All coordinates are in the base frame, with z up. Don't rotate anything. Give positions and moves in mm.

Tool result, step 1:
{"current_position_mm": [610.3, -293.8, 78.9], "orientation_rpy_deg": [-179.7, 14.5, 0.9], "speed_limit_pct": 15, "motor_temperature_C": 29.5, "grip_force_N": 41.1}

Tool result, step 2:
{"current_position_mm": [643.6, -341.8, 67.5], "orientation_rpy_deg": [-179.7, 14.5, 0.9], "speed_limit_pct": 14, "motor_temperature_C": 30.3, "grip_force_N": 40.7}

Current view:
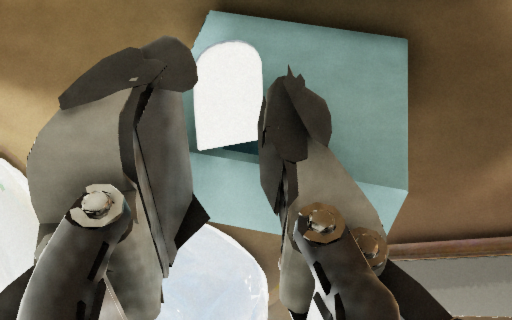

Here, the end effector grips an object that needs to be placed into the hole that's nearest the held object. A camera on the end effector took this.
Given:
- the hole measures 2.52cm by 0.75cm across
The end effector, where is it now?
[643.6, -341.8, 67.5]
